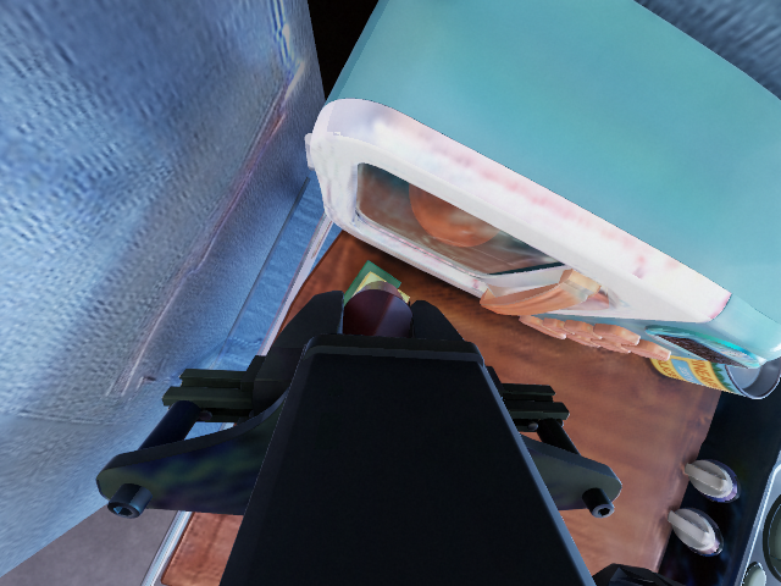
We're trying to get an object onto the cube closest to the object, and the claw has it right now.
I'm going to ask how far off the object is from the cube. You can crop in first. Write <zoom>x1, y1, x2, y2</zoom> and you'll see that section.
<zoom>310, 220, 480, 390</zoom>
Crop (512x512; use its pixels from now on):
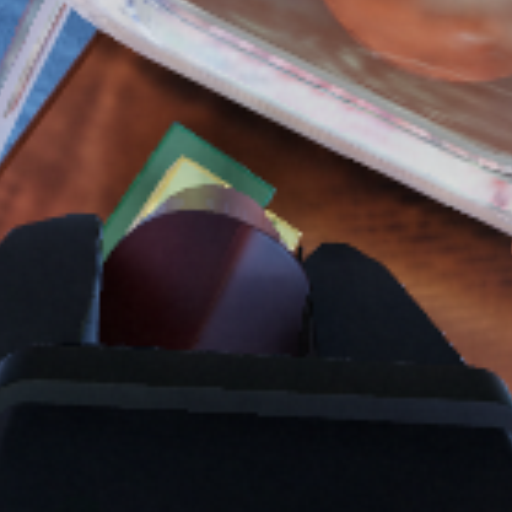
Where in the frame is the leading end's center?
(209, 253)
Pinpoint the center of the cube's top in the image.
(205, 254)
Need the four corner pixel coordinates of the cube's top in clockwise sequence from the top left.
(182, 152), (305, 233), (228, 355), (102, 275)
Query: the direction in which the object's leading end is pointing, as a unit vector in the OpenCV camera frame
[-0.02, -0.08, 1.00]
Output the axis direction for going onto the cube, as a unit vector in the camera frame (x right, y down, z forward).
[-0.16, 0.01, 0.99]
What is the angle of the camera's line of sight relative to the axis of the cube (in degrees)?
7°
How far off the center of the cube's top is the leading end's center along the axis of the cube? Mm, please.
Can't tell exactly when looking along the axis: probably 0 to 17 mm. A side view would settle it.
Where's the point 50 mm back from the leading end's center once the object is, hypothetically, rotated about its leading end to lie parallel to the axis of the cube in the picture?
(252, 263)
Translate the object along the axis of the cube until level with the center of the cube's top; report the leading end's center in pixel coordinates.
(206, 252)
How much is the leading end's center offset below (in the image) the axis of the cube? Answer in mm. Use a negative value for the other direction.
-0.3
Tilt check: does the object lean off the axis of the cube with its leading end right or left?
Right
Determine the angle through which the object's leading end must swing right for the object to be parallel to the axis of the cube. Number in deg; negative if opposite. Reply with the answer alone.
-8
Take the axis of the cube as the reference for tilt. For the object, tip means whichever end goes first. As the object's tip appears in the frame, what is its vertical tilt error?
Tip tilted up
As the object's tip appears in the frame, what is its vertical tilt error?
Tip tilted up
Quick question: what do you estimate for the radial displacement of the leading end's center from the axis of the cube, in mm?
0.4 mm
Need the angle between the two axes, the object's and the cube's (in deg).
9°
